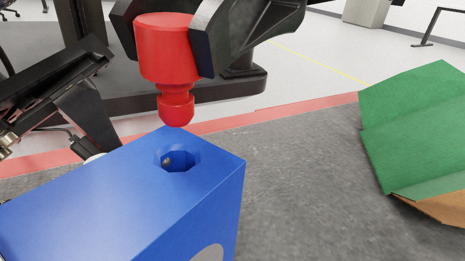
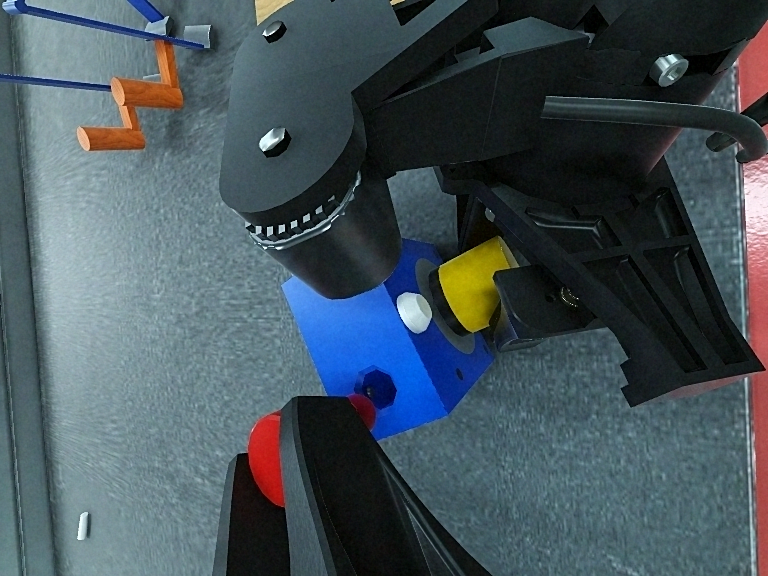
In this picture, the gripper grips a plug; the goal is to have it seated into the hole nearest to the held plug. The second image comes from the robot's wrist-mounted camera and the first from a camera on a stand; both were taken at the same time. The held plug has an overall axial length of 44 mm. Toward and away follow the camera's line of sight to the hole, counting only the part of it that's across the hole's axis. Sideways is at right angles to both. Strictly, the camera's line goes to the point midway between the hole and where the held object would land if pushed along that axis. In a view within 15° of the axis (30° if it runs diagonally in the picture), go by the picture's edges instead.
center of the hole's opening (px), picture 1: (177, 157)
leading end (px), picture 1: (177, 120)
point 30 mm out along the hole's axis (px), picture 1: (174, 101)
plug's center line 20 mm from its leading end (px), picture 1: (174, 80)
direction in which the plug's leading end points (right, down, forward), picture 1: [-0.07, 0.82, 0.57]
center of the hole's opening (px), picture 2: (376, 391)
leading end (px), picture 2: (363, 411)
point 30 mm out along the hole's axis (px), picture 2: (335, 416)
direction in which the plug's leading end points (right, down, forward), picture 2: [0.51, -0.02, 0.86]
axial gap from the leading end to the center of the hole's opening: 17.7 mm
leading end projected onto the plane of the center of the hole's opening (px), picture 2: (385, 396)
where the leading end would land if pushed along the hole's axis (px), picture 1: (178, 151)

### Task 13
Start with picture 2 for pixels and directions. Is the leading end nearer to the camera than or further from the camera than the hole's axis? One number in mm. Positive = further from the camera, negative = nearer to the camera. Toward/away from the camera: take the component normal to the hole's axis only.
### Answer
-2.6

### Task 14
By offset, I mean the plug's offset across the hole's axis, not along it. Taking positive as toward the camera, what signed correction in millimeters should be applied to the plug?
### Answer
-2.6 mm

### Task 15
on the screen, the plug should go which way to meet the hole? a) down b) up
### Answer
b

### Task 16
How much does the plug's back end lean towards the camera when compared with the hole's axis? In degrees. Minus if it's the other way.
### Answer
-1

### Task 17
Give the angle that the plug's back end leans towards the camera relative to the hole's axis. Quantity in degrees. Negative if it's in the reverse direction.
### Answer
-1

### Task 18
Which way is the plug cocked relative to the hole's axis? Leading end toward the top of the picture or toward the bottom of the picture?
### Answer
down

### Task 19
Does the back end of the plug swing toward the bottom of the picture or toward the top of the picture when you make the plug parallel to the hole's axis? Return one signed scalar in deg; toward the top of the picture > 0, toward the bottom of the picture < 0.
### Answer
-2
